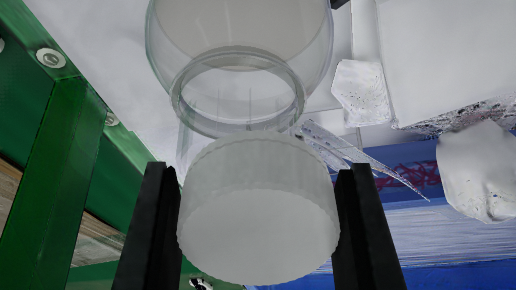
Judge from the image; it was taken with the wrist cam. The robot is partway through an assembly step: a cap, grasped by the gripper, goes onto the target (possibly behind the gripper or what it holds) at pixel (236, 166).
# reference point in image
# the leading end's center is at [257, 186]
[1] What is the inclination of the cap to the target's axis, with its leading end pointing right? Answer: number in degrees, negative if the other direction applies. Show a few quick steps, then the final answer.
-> Leading end at [257, 186]
10 mm back along its center line: [258, 214]
If it were straight, that would be at [258, 221]
The difference has a component of 0.1 px left
At about 3.99 px/mm, that's 0.1 / 3.99 = 0.0 mm
Its tail end leans asin(0.0 / 10) = 0° that way
Answer: 0
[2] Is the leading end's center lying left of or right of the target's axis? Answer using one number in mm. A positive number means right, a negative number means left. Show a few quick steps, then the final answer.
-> Leading end at [257, 186], target at [236, 166]
Gap along the axis ≈ 6.0 mm
Pushed straight on, it lands at [257, 166]
Its miss has a component of 20.8 px right
Scale that way ≈ 3.65 px/mm
Offset = 20.8 / 3.65 = 5.7 mm
Answer: +5.7
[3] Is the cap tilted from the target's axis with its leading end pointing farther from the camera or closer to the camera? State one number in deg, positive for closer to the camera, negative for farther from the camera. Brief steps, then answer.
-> If it were straight, the cap would be seen about 62° from end-on
It's seen about 45° from end-on
Its tail end leans 62 - 45 = 17° closer to the camera, so its leading end points farther from the camera
Answer: -17
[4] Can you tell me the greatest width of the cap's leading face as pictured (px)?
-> 144 px
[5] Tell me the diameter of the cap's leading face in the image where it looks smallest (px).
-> 102 px
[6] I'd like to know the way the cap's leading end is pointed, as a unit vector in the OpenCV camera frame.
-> [-0.01, -0.64, 0.77]
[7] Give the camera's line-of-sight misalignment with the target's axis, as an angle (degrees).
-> 59°
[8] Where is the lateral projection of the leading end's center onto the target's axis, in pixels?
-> [236, 185]
